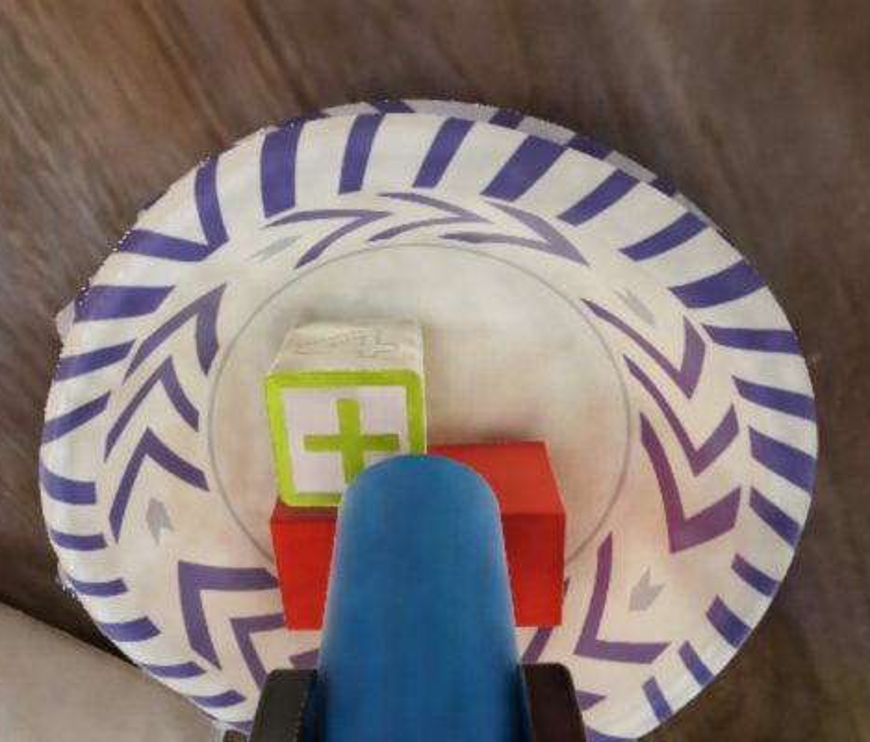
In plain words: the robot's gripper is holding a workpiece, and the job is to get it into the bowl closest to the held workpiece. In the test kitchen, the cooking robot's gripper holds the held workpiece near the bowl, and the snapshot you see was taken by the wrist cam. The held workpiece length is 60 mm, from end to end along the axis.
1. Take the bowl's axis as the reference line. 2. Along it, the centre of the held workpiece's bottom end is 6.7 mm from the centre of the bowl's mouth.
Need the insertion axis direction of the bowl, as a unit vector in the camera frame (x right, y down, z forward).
[0.05, -0.40, 0.92]

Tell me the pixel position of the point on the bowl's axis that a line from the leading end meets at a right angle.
(422, 542)

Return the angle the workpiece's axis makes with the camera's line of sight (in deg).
42.2°

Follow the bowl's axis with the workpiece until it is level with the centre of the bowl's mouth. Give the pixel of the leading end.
(418, 496)

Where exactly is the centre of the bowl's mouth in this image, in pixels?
(422, 521)

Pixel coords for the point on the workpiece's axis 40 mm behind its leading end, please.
(419, 716)

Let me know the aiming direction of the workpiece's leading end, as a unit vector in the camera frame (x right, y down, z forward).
[0.03, -0.52, 0.86]

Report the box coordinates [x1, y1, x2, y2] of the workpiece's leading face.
[338, 452, 499, 573]

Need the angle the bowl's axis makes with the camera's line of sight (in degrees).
34.8°

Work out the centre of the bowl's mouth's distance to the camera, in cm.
14.7 cm

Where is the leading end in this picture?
(418, 516)

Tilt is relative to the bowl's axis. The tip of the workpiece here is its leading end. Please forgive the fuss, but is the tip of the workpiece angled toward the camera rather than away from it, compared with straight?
Yes

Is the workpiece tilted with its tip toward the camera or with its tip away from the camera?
It's tilted 7.8° with its tip toward the camera.

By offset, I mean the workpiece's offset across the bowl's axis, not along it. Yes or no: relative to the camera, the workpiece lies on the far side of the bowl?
No

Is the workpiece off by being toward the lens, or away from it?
Toward the lens, 6 mm.
